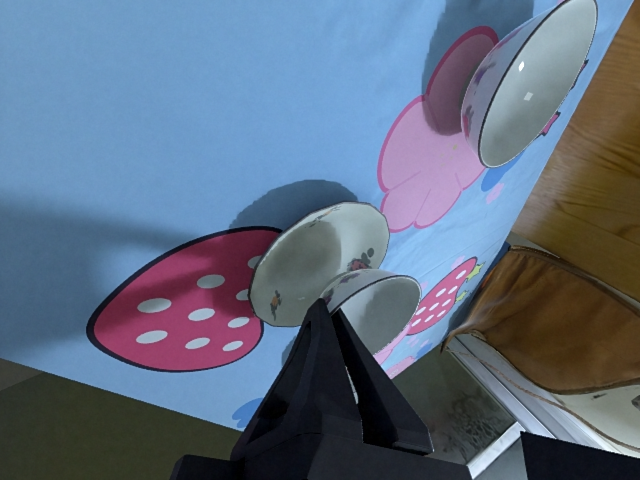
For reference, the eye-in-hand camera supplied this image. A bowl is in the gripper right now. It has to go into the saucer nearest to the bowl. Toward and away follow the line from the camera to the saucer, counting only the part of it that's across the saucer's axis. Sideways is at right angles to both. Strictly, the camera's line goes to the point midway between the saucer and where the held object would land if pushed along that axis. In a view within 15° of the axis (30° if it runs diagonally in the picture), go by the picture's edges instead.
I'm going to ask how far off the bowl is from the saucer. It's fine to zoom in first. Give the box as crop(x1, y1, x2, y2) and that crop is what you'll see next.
crop(160, 140, 410, 390)
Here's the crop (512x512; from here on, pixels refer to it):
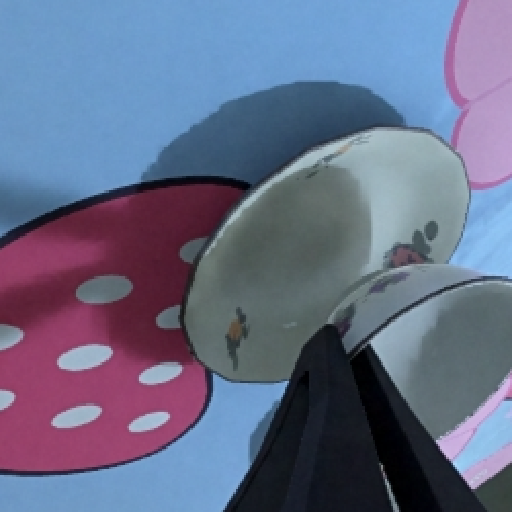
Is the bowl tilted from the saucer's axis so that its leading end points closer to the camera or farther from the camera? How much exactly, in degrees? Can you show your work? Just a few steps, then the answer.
If it were straight, the bowl would be seen about 61° from end-on
It's seen about 56° from end-on
Its back end leans 61 - 56 = 5° closer to the camera, so its leading end points farther from the camera
Answer: farther, 5 degrees
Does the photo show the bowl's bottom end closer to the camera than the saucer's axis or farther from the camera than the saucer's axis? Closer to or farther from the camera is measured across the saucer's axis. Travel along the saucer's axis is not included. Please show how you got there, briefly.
Leading end at (371, 309), saucer at (343, 272)
Gap along the axis ≈ 5.1 mm
Pushed straight in, it lands at (364, 300)
Its miss has a component of 34.6 px farther from the camera
Scale that way ≈ 1.44 px/mm
Offset = 34.6 / 1.44 = 24.0 mm
Answer: farther
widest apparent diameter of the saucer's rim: 323 px
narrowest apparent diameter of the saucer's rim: 186 px
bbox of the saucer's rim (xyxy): [187, 133, 465, 381]
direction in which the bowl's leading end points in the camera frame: [-0.44, -0.53, 0.73]
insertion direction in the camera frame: [-0.49, -0.57, 0.66]
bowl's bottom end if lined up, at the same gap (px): (351, 281)
